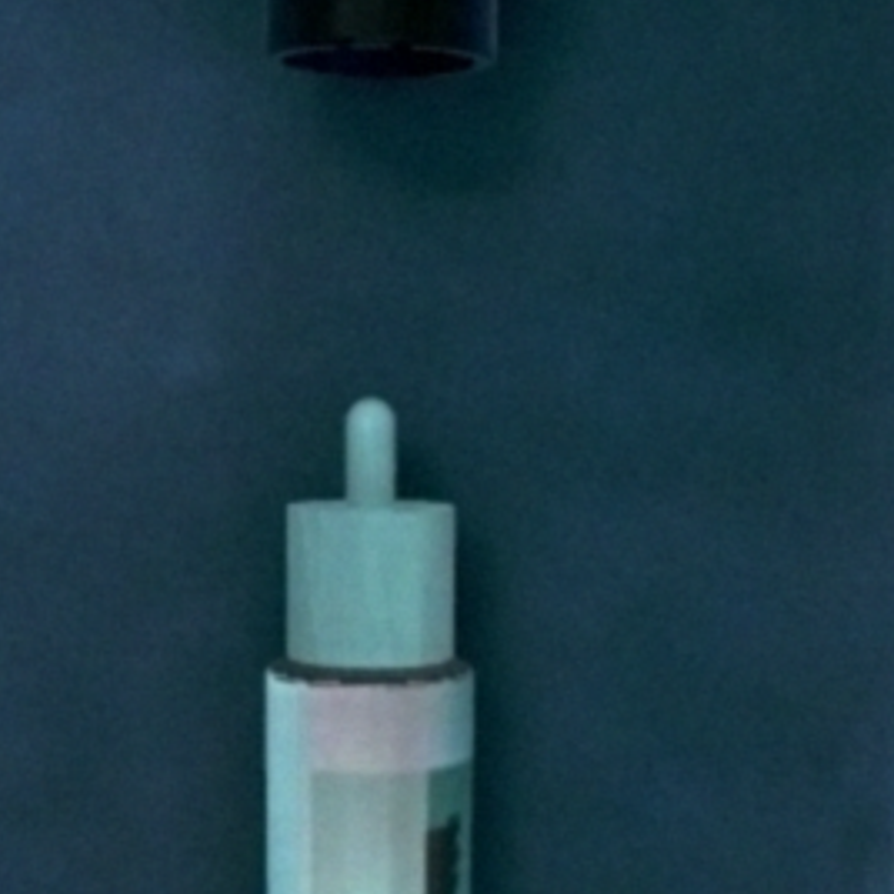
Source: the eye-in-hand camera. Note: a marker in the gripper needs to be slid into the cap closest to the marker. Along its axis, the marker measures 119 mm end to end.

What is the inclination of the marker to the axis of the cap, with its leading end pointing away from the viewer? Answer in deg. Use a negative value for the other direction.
0
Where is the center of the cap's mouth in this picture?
[379, 62]
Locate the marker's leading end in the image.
[371, 398]
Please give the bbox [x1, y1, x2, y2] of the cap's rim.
[280, 46, 478, 76]
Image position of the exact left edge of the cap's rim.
[279, 61]
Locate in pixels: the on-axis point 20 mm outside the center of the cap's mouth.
[376, 357]
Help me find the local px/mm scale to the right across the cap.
14.3
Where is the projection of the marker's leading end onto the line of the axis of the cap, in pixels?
[376, 398]
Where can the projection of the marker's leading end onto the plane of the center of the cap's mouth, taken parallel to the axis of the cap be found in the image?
[374, 65]
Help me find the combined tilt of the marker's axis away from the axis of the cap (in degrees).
0
